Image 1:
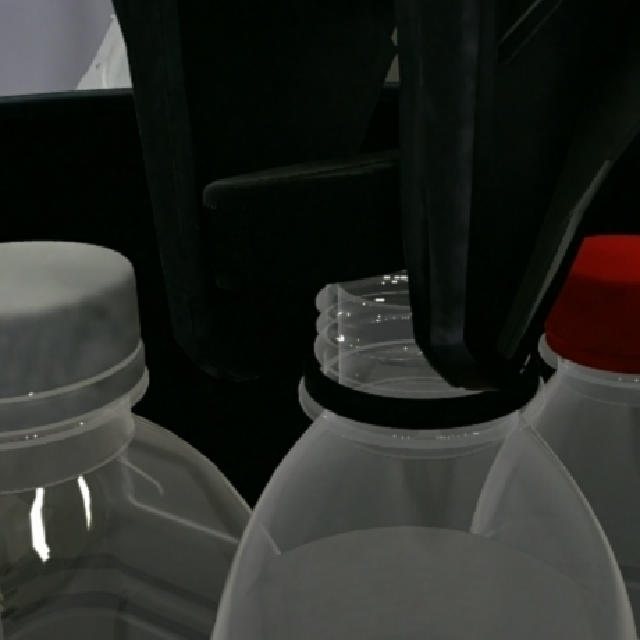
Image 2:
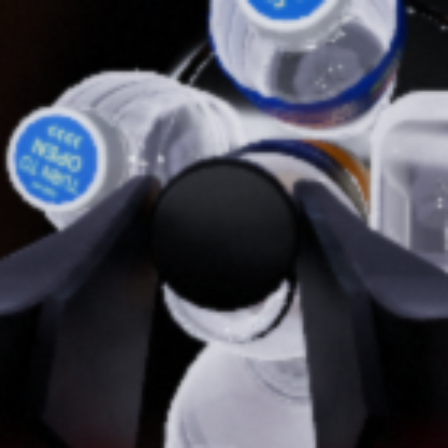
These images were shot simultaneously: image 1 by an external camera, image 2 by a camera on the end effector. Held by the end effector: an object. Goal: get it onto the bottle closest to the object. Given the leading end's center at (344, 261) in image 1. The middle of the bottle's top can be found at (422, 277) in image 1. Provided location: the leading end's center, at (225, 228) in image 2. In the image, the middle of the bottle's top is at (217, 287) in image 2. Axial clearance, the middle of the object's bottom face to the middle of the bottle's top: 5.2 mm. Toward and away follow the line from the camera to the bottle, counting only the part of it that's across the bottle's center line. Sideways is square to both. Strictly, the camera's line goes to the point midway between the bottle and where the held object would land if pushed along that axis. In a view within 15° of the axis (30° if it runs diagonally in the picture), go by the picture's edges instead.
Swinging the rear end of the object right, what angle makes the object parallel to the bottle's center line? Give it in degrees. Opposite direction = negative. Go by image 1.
9

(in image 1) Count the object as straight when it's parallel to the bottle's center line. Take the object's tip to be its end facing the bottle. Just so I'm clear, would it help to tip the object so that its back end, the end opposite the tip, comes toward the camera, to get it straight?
Yes

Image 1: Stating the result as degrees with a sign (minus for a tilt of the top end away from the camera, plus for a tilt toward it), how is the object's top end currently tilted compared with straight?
-8°

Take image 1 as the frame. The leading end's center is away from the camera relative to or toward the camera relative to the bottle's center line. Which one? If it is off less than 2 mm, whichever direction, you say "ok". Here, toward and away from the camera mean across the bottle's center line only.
Toward

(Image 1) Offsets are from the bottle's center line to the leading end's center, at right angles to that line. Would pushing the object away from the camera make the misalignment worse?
No
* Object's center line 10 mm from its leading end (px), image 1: (330, 177)
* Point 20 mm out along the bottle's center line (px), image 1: (423, 122)
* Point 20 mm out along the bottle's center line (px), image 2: (192, 306)
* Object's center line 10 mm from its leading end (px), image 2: (223, 235)
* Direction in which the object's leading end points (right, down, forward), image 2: [0.02, -0.10, 0.99]
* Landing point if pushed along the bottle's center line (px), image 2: (230, 226)
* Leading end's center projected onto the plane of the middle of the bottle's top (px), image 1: (345, 303)

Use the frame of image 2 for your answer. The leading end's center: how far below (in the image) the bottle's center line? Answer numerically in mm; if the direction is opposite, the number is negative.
-9.8
